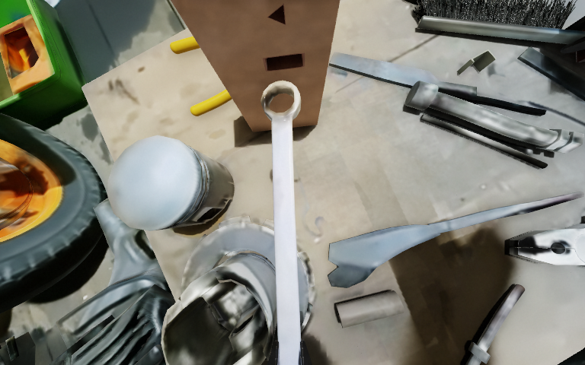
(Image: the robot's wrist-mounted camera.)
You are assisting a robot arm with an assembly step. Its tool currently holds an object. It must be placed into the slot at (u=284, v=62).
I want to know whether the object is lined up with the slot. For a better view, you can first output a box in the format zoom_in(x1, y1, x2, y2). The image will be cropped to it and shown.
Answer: zoom_in(150, 0, 420, 270)
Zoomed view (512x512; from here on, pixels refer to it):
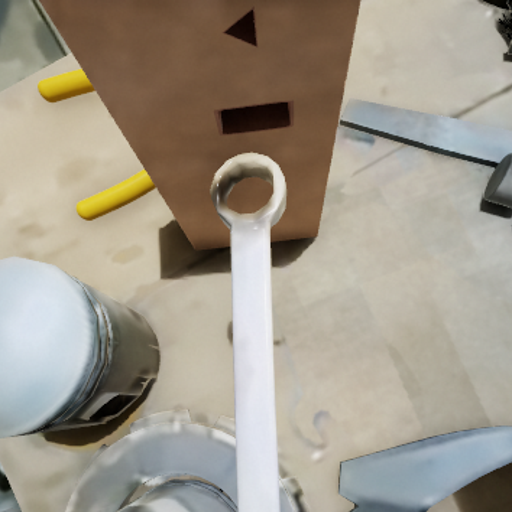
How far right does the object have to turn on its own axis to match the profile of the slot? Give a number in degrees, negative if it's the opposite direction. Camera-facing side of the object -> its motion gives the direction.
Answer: 4
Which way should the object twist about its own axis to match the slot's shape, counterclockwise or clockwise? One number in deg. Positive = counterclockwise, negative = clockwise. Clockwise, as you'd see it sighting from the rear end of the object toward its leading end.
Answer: -4
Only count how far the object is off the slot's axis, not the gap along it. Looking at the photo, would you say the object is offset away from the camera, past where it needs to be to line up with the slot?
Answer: No
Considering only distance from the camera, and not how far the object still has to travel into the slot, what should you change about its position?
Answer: Move it farther from the camera
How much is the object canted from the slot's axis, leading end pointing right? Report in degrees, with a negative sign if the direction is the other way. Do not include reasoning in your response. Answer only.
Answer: 4
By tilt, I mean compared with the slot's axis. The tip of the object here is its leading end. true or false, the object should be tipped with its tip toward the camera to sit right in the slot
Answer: false
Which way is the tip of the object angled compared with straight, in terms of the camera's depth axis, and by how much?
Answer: Toward the camera, 3°
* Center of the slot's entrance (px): x=255, y=118
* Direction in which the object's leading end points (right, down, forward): [-0.03, -1.00, 0.09]
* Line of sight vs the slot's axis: 48°
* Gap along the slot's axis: 23 mm
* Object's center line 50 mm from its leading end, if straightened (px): x=270, y=379
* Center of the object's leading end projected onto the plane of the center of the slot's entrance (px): x=240, y=74
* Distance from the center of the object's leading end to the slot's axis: 14 mm
